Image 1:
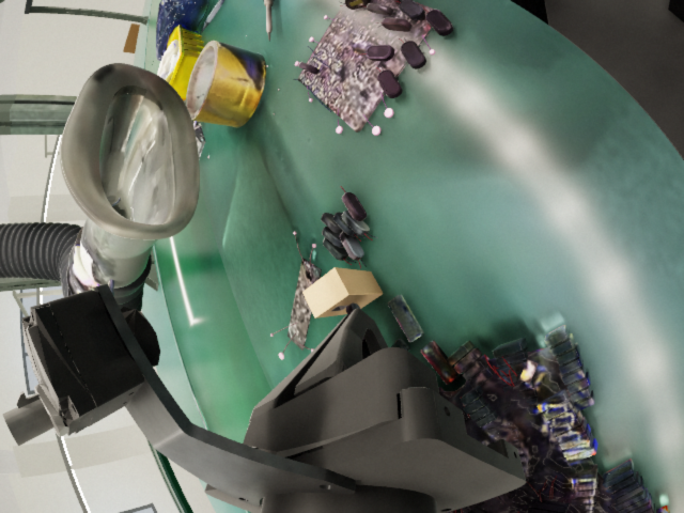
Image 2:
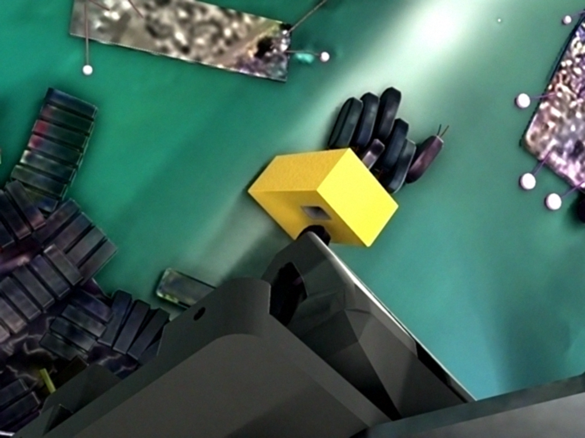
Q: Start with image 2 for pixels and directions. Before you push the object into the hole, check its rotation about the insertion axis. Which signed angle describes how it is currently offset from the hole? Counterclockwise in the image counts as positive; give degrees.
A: -7°

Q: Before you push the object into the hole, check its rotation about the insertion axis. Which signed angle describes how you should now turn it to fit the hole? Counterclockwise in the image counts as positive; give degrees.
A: +7°

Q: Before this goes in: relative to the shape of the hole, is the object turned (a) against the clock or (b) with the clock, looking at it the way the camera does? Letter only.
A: b

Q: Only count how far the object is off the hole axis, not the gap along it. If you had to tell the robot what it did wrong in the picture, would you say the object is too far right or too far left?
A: I'd say it's too far right.

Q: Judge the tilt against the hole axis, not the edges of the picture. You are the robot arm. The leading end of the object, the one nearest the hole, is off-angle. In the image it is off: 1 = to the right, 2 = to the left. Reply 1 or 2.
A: 2

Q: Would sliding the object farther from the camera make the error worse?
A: Yes

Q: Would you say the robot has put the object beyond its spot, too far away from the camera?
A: Yes
